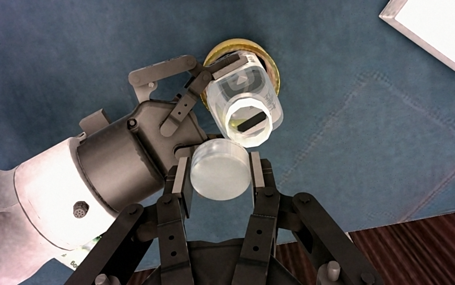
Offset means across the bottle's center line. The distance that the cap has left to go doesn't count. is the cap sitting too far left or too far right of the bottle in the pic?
too far left
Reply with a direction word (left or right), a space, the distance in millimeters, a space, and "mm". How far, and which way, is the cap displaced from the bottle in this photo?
left 22.2 mm
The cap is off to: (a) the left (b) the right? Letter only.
a
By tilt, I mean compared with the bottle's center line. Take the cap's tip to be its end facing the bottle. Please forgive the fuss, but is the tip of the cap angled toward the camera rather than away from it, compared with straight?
Yes
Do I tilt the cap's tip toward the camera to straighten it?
No.
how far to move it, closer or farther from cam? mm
closer, 17.5 mm
